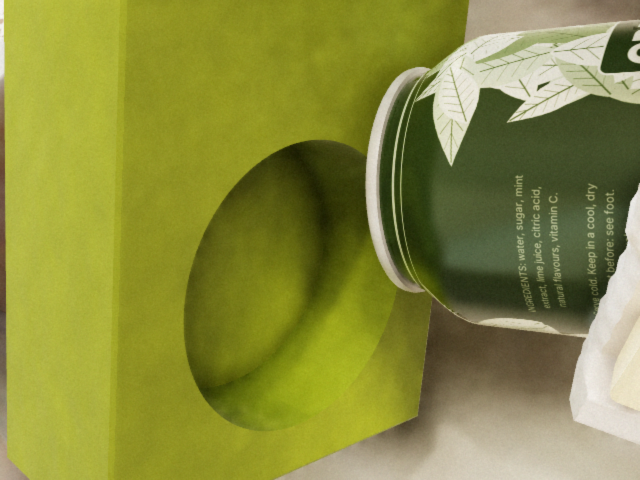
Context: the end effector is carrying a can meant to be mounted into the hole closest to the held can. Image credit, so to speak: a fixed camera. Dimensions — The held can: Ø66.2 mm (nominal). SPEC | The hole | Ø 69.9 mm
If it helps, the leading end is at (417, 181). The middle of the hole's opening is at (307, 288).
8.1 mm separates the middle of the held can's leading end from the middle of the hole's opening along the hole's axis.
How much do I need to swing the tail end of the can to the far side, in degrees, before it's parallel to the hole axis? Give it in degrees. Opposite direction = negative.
-10

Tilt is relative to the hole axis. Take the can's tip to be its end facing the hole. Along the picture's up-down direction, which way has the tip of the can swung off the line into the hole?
Downward

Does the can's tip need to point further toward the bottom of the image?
No

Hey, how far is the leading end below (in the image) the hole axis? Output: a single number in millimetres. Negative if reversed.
-32

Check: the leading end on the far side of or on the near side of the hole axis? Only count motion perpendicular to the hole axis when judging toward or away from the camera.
far side

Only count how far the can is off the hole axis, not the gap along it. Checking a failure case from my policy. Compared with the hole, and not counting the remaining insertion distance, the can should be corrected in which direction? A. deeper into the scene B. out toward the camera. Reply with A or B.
B
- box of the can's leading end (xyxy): [363, 68, 458, 291]
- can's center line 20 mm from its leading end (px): (496, 182)
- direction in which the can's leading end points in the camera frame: [-0.84, -0.05, 0.53]
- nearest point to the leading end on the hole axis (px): (332, 297)
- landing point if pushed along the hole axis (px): (391, 176)
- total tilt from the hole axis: 14 degrees
